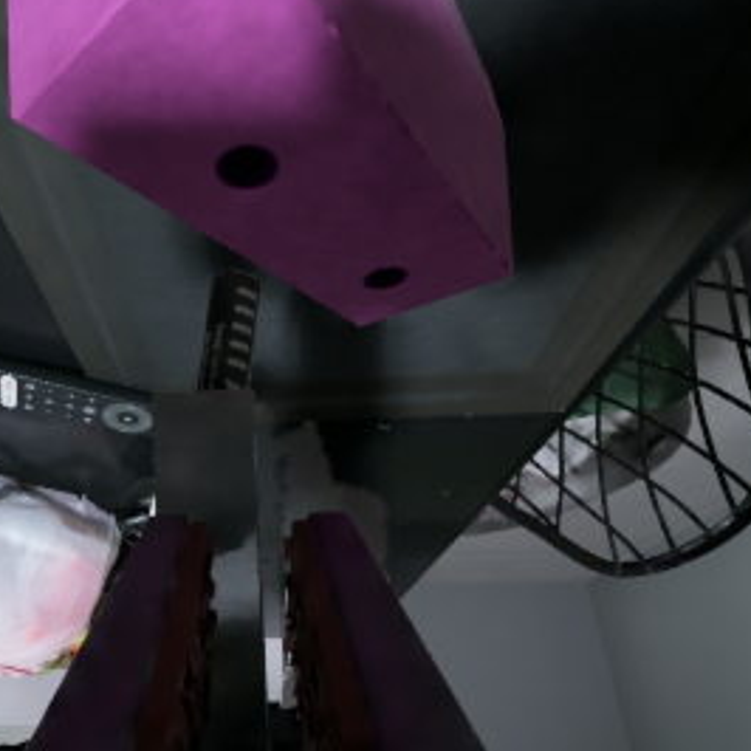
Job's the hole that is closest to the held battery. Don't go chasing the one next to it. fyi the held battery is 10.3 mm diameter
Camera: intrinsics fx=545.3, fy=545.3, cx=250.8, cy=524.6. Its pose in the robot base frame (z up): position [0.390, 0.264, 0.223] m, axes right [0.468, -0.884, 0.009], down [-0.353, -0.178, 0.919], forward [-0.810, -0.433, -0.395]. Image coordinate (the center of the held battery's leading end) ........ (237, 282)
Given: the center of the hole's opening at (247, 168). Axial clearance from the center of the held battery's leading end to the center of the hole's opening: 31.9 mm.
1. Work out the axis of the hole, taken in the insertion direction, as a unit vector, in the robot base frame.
[0.29, 0.20, -0.94]
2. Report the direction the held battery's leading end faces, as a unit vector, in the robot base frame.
[0.36, 0.03, -0.93]
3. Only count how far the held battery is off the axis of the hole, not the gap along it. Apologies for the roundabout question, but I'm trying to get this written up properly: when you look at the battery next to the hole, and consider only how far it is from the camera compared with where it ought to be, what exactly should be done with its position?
Move it farther from the camera
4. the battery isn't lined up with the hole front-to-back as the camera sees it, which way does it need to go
back, away from the camera
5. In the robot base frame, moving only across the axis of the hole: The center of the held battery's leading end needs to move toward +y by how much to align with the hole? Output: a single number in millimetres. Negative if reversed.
-8
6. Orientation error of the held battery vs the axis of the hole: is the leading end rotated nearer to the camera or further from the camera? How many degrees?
Further, 1 degree
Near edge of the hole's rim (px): (246, 147)
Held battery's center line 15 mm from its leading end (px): (227, 354)
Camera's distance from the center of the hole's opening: 14.7 cm
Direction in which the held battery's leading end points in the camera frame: [0.13, -0.99, 0.06]
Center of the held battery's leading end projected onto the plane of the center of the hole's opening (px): (230, 129)
